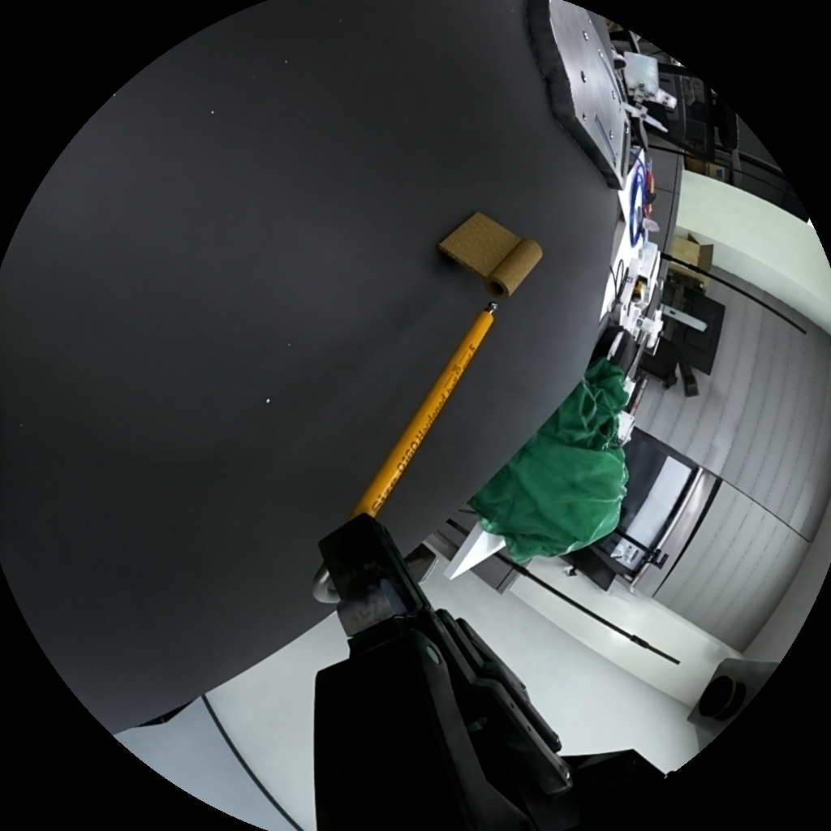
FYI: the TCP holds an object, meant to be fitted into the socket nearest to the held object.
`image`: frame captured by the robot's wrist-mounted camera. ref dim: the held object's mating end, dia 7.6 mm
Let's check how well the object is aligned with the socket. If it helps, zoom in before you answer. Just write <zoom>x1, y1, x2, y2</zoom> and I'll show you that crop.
<zoom>440, 250, 540, 350</zoom>
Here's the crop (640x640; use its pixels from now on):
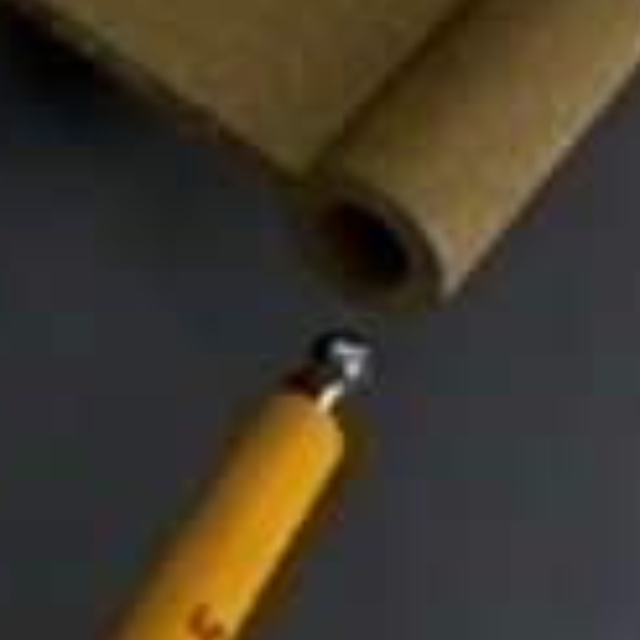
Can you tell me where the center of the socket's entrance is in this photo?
x=361, y=246
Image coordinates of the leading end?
x=348, y=346
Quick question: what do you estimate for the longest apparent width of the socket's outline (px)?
111 px
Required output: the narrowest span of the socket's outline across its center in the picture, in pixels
64 px
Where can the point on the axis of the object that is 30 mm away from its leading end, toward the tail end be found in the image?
x=202, y=584
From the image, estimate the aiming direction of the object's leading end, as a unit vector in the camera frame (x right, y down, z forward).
[0.50, -0.79, 0.36]
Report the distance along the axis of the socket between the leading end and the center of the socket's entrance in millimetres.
3.0 mm
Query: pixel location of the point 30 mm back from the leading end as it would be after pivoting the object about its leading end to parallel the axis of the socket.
x=139, y=595
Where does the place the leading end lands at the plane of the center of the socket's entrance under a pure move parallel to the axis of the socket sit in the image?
x=366, y=324
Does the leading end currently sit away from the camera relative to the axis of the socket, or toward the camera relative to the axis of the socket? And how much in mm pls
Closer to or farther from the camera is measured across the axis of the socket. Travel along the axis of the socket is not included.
Away, 7.9 mm
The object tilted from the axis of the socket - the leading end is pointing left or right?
Left
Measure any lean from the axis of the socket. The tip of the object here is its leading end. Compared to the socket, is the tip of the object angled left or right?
Left.
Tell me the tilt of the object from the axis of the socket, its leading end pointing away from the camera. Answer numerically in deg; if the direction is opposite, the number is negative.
+13
